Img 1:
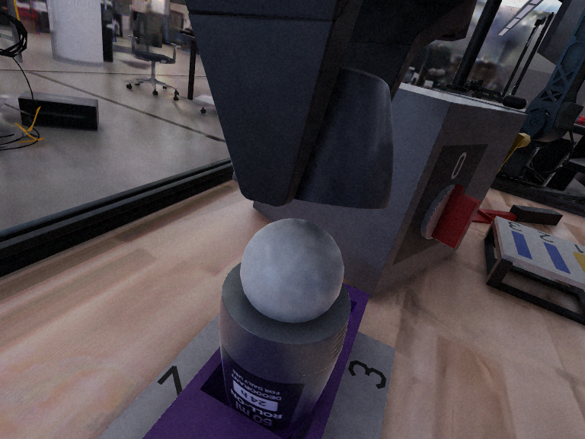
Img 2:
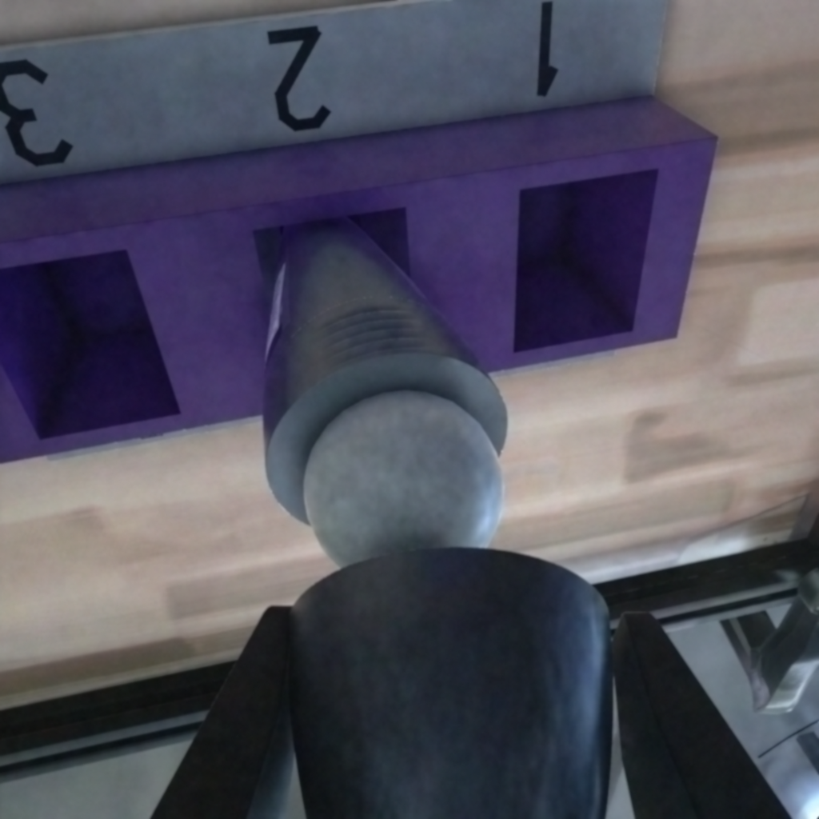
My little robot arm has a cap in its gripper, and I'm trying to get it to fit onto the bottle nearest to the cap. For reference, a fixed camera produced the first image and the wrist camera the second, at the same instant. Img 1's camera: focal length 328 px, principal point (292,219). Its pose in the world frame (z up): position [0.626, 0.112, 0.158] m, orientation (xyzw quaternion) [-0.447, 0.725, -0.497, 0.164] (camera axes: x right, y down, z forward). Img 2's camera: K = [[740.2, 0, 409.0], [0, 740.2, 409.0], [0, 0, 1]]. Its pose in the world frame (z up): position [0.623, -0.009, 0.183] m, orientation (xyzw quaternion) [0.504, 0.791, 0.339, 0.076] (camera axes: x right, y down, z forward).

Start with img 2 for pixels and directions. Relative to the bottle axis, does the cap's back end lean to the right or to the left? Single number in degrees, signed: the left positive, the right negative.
+14.0

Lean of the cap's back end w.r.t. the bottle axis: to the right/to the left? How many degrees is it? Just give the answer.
14.0 deg left

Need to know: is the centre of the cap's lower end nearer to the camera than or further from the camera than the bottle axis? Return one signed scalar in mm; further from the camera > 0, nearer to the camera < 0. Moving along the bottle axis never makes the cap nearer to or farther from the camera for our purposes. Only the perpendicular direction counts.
+0.6

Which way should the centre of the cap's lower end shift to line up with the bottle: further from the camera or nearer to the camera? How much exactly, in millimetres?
0.6 mm nearer

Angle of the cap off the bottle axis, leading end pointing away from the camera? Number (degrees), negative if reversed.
-5.6

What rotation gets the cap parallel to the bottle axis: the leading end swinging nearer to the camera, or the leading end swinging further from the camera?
Further
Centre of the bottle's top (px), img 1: (303,226)
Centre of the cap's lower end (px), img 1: (310,190)
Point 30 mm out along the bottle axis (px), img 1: (328,128)
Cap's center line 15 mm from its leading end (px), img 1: (319,138)
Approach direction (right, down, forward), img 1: [-0.21, 0.87, 0.45]
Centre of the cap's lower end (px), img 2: (447,632)
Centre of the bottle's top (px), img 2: (428,565)
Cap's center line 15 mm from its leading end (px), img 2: (451,741)
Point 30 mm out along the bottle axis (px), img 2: (487,754)
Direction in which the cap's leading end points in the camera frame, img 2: [0.00, -0.73, 0.68]
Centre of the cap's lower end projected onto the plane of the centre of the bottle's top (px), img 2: (427,568)
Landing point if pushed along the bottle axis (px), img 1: (301,225)

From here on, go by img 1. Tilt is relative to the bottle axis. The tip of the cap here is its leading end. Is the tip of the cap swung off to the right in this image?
Yes.

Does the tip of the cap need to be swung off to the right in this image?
No.
